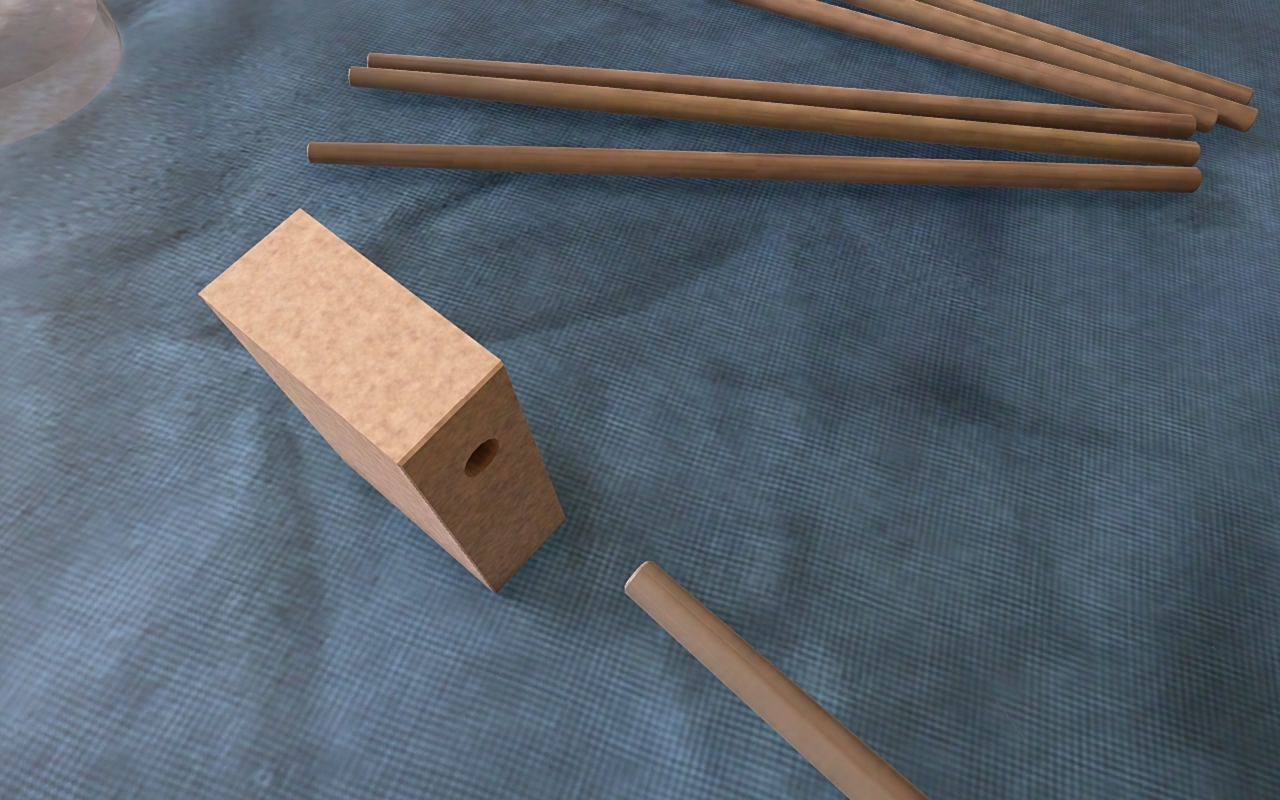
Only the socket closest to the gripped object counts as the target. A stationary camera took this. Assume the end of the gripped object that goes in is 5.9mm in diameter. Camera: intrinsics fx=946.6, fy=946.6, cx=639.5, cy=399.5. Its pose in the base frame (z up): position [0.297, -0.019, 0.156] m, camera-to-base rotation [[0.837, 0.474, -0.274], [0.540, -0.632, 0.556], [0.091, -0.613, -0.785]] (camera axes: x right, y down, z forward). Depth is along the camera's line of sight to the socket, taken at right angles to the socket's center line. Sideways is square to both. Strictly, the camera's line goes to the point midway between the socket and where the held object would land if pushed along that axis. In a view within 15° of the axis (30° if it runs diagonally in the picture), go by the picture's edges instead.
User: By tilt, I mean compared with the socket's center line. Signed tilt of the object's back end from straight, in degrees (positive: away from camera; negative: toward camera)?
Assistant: +6°

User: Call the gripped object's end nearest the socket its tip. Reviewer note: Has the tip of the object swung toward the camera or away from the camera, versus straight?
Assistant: The tip has swung 6° toward the camera.

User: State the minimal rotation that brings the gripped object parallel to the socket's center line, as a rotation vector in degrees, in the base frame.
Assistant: [-1, -7, 0]

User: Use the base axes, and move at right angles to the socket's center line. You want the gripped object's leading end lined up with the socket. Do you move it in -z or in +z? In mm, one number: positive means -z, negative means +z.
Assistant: 6

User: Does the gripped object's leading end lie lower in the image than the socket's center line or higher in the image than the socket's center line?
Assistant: Higher

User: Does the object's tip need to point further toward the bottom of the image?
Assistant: Yes

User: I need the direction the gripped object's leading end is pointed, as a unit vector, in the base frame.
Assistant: [-0.99, 0.12, 0.12]

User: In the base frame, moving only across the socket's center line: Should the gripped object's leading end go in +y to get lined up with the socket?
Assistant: Yes

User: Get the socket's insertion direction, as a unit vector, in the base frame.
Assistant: [-0.99, 0.13, 0.00]

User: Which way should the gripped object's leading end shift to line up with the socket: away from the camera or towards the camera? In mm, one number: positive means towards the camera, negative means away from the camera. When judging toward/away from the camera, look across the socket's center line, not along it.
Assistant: -6

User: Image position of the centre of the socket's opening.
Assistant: (481, 457)

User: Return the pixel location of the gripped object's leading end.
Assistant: (635, 574)

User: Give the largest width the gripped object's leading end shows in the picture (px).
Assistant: 42

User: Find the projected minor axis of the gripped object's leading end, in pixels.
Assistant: 6

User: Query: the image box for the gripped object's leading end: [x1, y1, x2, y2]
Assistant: [621, 558, 649, 590]

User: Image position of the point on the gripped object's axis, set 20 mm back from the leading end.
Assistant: (761, 685)

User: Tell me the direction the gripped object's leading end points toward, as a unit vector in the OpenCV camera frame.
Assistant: [-0.75, -0.62, 0.24]

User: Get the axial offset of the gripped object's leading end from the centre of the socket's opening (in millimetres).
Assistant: 29

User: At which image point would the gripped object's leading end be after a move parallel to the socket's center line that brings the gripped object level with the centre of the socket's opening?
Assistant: (470, 440)

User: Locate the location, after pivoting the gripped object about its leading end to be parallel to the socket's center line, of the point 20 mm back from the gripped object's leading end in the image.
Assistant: (765, 679)

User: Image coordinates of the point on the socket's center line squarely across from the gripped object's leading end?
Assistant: (640, 587)
